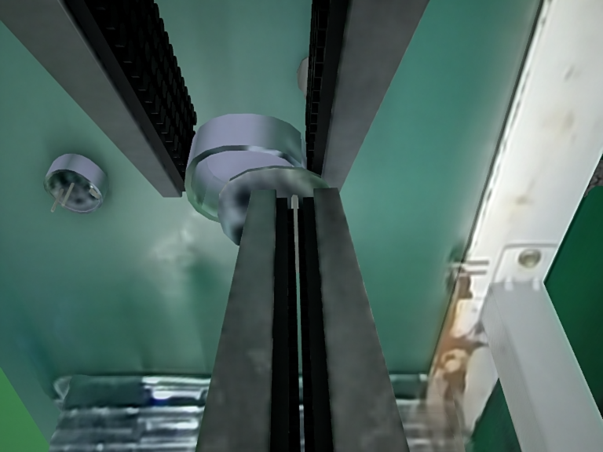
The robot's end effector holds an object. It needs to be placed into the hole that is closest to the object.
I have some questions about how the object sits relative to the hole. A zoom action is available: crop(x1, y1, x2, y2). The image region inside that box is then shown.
crop(100, 50, 380, 330)
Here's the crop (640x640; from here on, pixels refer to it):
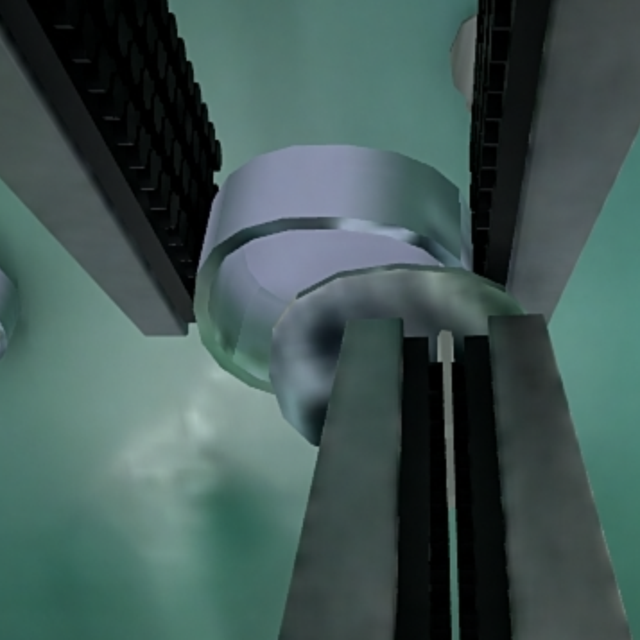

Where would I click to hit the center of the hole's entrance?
(337, 315)

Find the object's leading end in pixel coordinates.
(405, 364)

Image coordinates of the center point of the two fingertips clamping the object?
(449, 448)

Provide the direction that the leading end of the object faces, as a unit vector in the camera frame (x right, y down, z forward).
[-0.02, -0.53, 0.84]

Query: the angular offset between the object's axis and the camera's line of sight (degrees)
31°

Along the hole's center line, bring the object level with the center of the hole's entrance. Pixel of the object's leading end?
(407, 301)

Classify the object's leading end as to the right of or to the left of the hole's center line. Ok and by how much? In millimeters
right, 6.5 mm

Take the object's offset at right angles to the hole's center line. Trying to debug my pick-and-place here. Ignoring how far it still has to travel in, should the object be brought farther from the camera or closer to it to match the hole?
Farther

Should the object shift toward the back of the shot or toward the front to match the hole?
Toward the back

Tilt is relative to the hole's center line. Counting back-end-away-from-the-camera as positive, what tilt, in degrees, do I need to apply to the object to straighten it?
11 degrees

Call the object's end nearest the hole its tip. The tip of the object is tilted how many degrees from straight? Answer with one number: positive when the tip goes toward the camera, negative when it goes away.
-11°
